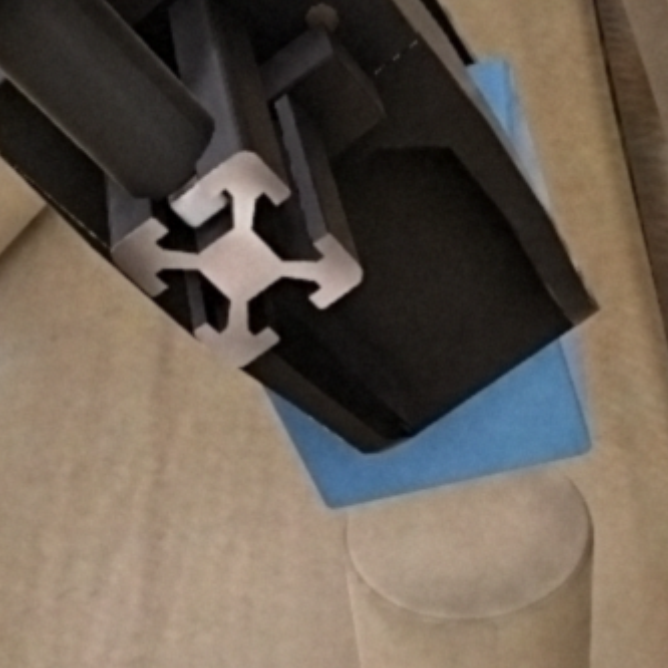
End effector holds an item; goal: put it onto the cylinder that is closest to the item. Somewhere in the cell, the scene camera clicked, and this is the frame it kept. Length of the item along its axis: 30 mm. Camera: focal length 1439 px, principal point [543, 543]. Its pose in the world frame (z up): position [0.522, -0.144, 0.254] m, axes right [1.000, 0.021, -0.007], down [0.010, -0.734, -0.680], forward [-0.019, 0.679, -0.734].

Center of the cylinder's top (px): [467, 525]
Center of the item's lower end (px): [457, 396]
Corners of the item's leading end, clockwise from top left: [338, 346], [577, 289], [595, 455], [326, 514]
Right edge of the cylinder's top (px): [593, 516]
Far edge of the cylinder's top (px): [461, 438]
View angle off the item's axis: 51°
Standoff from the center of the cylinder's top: 19.6 mm
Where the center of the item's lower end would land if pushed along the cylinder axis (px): [465, 522]
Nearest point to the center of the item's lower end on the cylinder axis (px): [459, 399]
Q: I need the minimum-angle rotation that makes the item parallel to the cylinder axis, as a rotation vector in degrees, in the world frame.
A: [-1, 14, 0]
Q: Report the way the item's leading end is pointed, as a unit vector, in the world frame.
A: [0.24, 0.02, -0.97]
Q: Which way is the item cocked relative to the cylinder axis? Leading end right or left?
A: Right
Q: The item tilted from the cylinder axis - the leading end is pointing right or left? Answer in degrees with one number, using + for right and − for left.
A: +14
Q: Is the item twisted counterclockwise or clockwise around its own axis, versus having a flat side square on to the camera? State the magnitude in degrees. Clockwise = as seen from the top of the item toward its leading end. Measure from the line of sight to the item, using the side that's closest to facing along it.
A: Clockwise, 14°
